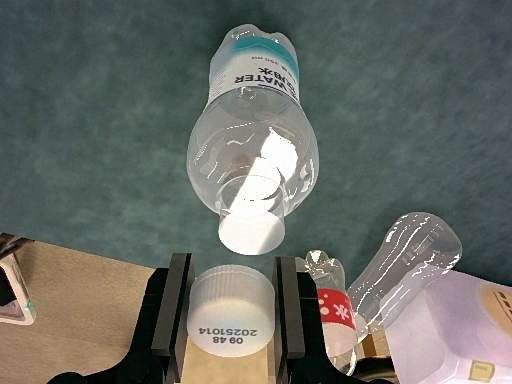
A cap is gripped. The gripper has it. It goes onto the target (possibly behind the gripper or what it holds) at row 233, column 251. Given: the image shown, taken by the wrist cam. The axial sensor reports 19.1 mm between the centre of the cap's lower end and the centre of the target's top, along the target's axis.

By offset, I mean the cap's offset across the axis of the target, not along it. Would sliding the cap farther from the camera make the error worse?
Yes
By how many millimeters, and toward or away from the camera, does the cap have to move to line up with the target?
13 mm toward the camera.
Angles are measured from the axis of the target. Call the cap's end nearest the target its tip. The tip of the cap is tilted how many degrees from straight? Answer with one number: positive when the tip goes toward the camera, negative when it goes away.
-9.1°
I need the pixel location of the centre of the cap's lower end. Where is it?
[232, 296]
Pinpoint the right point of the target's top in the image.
[284, 234]
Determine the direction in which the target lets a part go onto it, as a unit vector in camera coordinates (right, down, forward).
[0.00, -0.64, 0.77]
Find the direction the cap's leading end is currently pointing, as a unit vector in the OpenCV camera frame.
[-0.01, -0.51, 0.86]
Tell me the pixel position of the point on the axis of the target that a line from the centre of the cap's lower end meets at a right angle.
[250, 273]
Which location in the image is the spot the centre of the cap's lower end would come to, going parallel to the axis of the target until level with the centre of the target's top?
[235, 255]
